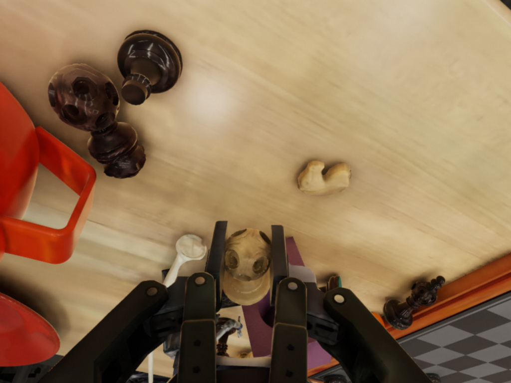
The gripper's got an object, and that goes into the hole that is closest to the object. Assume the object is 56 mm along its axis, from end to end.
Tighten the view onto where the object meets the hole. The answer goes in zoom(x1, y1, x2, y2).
zoom(110, 160, 330, 380)
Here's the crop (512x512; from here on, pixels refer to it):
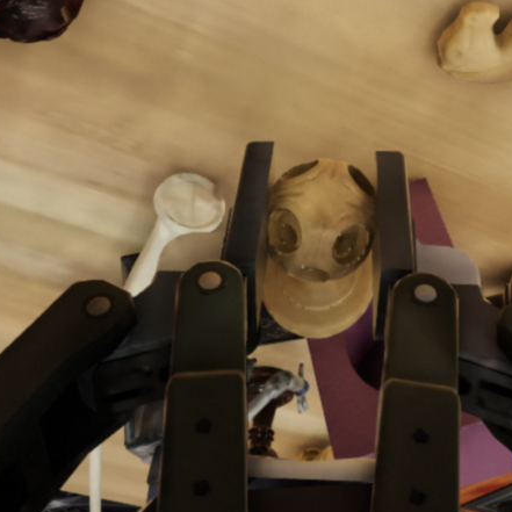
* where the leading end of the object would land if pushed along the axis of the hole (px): [333, 343]
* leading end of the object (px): [318, 280]

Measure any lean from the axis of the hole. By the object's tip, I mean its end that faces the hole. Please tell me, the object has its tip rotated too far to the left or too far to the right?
Too far to the left.

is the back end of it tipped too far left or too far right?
right
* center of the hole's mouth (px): [403, 337]
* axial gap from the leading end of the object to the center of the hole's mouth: 36 mm
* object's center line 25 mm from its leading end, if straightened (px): [305, 227]

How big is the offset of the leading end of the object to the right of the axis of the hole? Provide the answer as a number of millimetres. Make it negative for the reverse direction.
-21

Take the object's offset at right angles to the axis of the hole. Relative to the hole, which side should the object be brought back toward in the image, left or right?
Right
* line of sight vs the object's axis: 17.4 degrees

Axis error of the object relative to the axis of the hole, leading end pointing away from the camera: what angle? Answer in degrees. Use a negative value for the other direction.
+14.3

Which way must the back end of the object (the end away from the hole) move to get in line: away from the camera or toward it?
Away from the camera
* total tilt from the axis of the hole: 15.8 degrees
